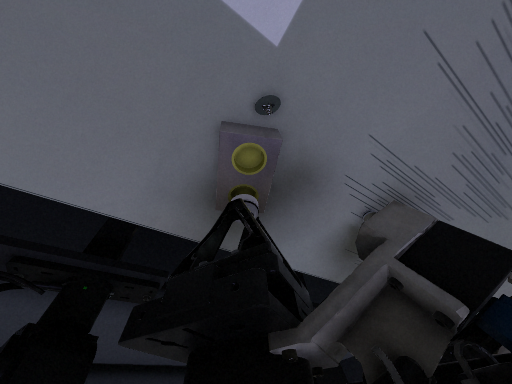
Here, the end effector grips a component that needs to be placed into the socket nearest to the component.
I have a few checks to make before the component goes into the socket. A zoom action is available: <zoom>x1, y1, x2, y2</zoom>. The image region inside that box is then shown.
<zoom>180, 140, 280, 240</zoom>
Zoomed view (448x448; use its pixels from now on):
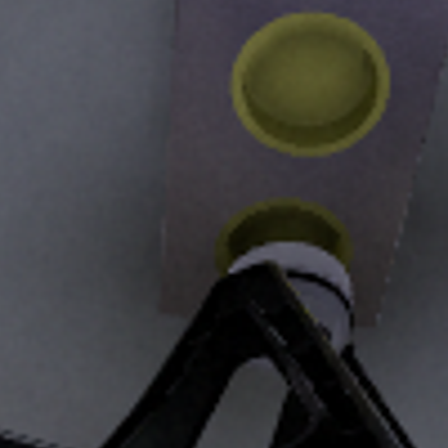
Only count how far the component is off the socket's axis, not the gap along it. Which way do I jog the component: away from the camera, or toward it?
away
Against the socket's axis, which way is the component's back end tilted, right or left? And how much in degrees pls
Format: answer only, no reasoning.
1° left
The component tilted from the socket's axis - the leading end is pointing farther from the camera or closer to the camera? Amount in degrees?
1° closer
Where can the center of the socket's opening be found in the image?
(283, 255)
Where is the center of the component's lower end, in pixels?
(287, 290)
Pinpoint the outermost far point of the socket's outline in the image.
(286, 299)
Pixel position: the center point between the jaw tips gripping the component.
(290, 323)
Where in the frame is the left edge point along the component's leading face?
(223, 292)
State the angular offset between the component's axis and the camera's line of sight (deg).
42
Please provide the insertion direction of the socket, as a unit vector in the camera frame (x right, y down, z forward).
[-0.09, -0.60, 0.80]
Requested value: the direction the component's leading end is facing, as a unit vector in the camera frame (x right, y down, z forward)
[-0.06, -0.61, 0.79]
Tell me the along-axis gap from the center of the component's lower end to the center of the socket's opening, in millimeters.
20.1
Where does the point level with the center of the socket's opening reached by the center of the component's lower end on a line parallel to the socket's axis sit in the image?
(283, 233)
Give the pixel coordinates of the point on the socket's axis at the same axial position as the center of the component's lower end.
(287, 312)
